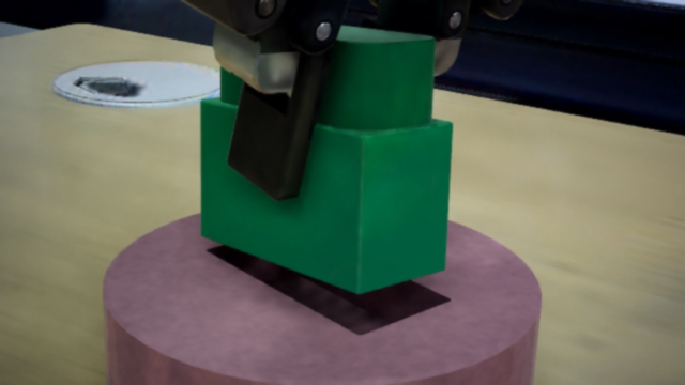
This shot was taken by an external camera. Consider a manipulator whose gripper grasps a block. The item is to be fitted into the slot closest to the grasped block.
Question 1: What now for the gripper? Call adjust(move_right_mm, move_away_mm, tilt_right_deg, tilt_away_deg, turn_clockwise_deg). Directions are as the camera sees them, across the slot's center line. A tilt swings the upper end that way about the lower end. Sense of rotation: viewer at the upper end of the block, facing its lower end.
adjust(1.6, -1.0, 0, -6, 2)
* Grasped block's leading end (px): [318, 252]
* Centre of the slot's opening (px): [323, 274]
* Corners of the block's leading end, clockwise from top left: [199, 235], [285, 217], [447, 269], [358, 295]
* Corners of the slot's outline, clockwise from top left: [204, 250], [294, 224], [452, 300], [359, 336]
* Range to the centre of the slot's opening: 28.6 cm
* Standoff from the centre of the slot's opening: 5.8 mm
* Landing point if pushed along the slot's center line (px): [317, 272]
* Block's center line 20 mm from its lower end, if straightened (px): [320, 180]
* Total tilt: 6 degrees
